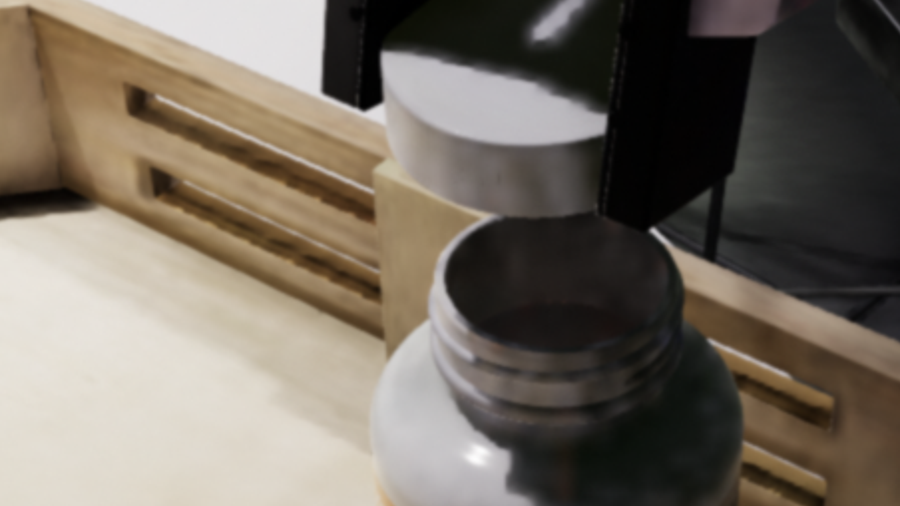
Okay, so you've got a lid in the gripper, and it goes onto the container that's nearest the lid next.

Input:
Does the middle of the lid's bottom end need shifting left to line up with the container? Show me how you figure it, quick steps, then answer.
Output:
Bottom at [541, 116], container at [555, 273]
Gap along the axis ≈ 34.3 mm
Pushed straight on, it lands at [543, 322]
Its miss has a component of 12.7 px left
Scale that way ≈ 7.11 px/mm
Offset = 12.7 / 7.11 = 1.8 mm
Final answer: no
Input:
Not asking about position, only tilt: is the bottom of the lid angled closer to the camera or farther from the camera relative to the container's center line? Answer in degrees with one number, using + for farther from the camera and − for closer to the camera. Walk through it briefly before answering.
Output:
If it were straight, the lid would be seen about 56° from end-on
It's seen about 52° from end-on
Its tail end leans 56 - 52 = 4° closer to the camera, so its bottom points farther from the camera
Final answer: 4
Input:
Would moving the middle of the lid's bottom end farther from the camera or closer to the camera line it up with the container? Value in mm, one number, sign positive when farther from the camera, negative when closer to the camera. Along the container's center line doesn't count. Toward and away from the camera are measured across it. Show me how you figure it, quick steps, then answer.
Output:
Bottom at [541, 116], container at [555, 273]
Gap along the axis ≈ 34.3 mm
Pushed straight on, it lands at [543, 322]
Its miss has a component of 48.8 px closer to the camera
Scale that way ≈ 4.5 px/mm
Offset = 48.8 / 4.5 = 10.8 mm
Final answer: 10.8
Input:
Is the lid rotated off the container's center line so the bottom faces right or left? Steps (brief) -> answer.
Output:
Bottom at [541, 116]
10 mm back along its center line: [538, 53]
If it were straight, that would be at [541, 50]
The difference has a component of 2.8 px left
At about 8.01 px/mm, that's 2.8 / 8.01 = 0.3 mm
Its tail end leans asin(0.3 / 10) = 2° that way, so its bottom points right
Final answer: right
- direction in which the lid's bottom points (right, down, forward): [0.05, 0.74, 0.67]
